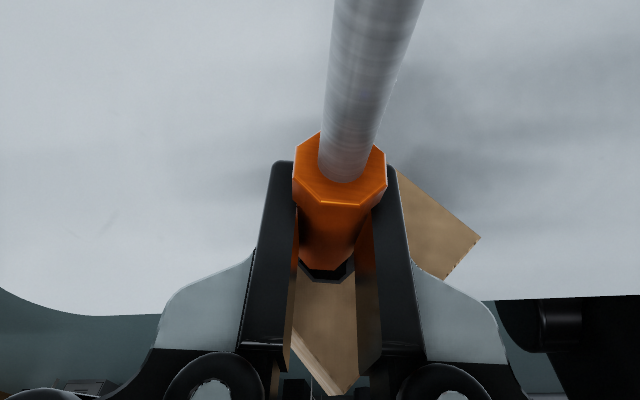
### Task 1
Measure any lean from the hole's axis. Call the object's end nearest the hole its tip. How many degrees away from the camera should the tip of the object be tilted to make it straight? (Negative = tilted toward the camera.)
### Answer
-6°
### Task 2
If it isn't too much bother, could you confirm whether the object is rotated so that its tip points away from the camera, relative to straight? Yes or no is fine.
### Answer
Yes
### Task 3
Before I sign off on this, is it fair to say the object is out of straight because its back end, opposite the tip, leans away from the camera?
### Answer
No
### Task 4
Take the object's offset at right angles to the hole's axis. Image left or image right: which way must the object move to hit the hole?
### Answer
Image right
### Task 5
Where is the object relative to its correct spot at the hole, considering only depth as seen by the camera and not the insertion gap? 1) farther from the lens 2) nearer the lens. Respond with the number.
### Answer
2
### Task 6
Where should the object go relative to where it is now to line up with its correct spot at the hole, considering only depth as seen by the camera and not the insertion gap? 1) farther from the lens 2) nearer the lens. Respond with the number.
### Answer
1
